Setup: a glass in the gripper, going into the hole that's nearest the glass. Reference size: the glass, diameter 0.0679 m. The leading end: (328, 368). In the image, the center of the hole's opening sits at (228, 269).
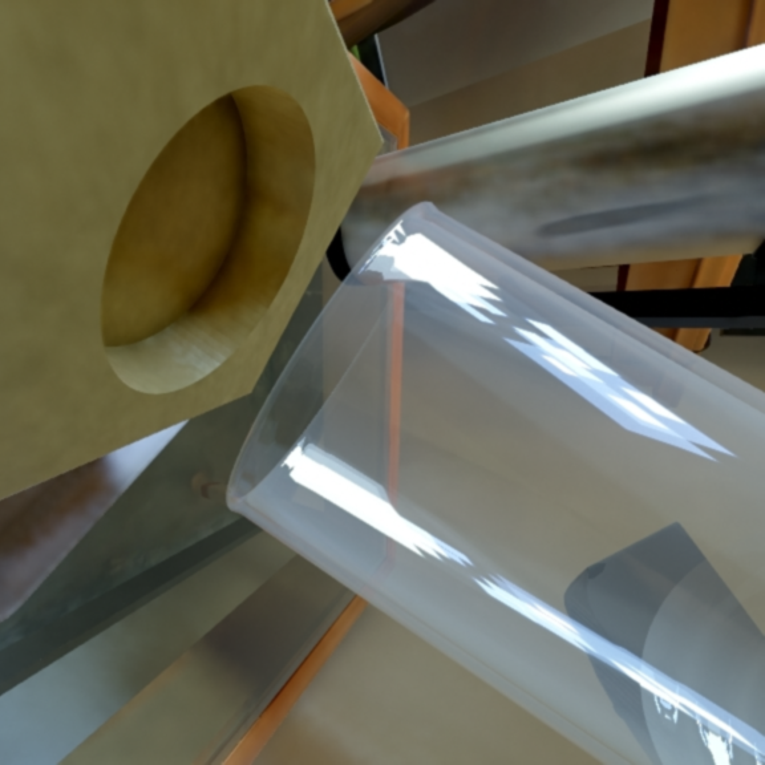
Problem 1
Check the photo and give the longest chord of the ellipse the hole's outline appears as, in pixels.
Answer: 334
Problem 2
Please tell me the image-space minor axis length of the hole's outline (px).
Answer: 173
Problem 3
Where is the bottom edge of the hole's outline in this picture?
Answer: (156, 393)
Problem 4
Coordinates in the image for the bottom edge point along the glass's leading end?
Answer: (244, 498)
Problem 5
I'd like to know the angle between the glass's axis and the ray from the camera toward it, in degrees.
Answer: 82
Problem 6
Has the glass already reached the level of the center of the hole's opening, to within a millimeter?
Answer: no
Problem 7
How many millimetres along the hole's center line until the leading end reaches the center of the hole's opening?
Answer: 31.8 mm
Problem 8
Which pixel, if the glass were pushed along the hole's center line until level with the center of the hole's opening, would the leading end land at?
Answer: (212, 294)
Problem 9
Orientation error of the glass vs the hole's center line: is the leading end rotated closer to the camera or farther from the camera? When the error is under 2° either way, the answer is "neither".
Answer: neither
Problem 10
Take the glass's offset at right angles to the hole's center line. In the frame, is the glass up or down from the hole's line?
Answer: It's down from the line in the frame.
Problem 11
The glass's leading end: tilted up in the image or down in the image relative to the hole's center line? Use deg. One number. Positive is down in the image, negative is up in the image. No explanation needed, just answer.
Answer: 1
